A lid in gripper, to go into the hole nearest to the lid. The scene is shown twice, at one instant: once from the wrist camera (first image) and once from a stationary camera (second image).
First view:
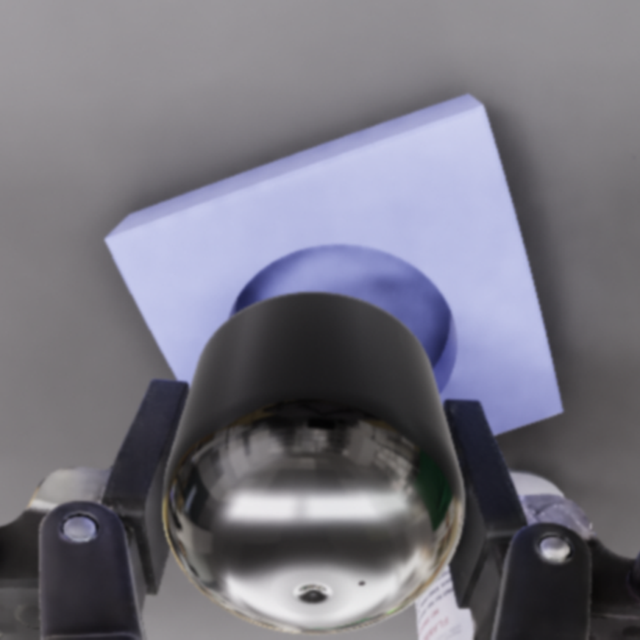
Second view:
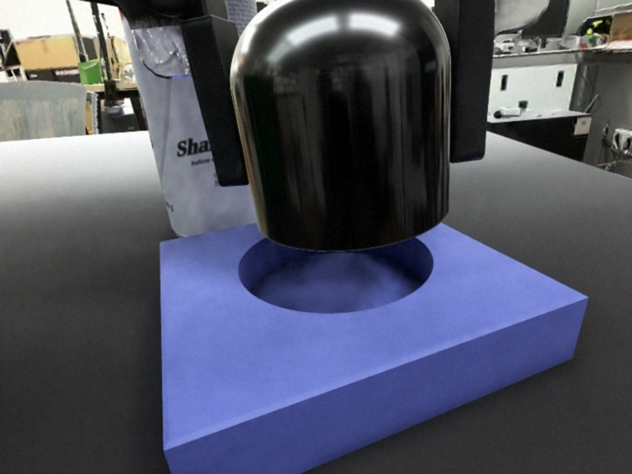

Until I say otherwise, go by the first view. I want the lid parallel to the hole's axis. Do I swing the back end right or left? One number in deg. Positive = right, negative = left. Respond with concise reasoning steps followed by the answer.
Leading end at (313, 397)
50 mm back along its center line: (312, 581)
If it were straight, that would be at (293, 580)
The difference has a component of 19.1 px right
At about 6.54 px/mm, that's 19.1 / 6.54 = 2.9 mm
Its back end leans asin(2.9 / 50) = 3° that way, so its leading end points left
=> -3
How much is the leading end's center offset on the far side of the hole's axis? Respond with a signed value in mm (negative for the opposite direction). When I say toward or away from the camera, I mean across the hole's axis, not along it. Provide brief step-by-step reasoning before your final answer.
The first view: leading end at (313, 397), hole at (340, 352)
The second view: leading end at (350, 209), hole at (334, 256)
Let g be the gap along the axis, d the offset away from the first view's camera, and s the offset to the right in the first view
s ≈ -5.2 mm
In the first view it looks 10.5 mm out along the axis: 0.53 g + 0.85 d + 0.03 s = 10.5
In the second view it looks 13.1 mm out along the axis: 0.89 g + 0.46 d + 0.02 s = 13.1
Solving: g = 12.3 mm, d = 4.8 mm
=> 4.8
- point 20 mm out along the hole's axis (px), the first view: (338, 403)
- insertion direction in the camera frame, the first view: [0.04, -0.29, 0.96]
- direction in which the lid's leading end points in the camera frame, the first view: [-0.02, -0.29, 0.96]
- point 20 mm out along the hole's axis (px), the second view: (330, 189)
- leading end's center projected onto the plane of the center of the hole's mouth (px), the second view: (351, 248)
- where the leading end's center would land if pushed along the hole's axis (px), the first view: (317, 367)
